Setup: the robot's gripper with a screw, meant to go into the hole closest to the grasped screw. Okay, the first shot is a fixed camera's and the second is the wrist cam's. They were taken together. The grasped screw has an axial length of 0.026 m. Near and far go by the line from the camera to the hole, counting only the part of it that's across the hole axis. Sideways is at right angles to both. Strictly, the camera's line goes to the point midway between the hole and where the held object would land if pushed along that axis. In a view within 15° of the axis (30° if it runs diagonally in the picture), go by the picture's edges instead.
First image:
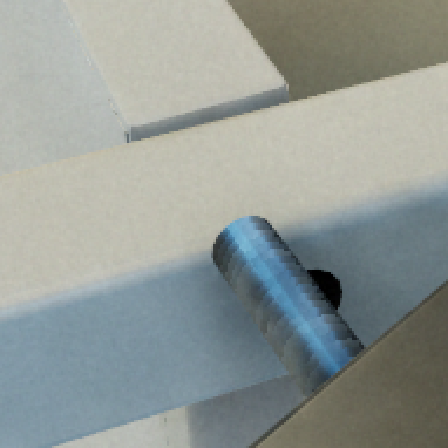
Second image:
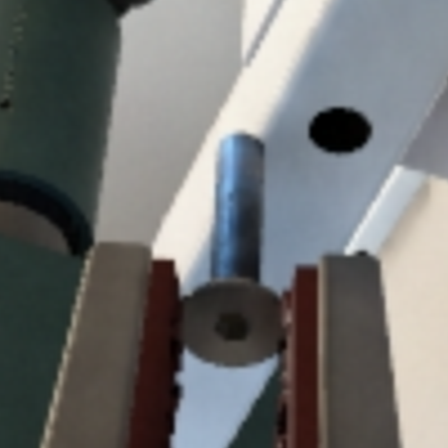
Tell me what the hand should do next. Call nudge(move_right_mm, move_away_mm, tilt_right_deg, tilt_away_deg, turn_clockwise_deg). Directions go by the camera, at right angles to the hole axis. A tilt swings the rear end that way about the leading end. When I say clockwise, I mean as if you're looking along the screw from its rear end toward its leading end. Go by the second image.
nudge(10.0, -1.4, 0, 4, 0)
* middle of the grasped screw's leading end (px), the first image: (240, 239)
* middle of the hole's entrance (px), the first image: (302, 303)
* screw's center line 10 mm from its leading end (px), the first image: (304, 329)
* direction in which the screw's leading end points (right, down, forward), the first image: [-0.40, -0.40, 0.82]
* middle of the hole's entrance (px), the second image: (340, 130)
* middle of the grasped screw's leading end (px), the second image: (241, 147)
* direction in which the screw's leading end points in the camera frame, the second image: [0.02, -0.51, 0.86]
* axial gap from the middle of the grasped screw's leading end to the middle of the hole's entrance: 1 mm
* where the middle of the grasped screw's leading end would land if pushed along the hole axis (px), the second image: (241, 139)
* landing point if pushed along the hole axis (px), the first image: (234, 230)
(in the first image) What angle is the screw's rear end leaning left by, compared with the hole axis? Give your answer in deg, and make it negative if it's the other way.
-4.3
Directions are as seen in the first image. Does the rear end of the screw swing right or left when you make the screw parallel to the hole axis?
left
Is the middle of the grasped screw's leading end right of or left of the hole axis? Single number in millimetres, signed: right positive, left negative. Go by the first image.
-2
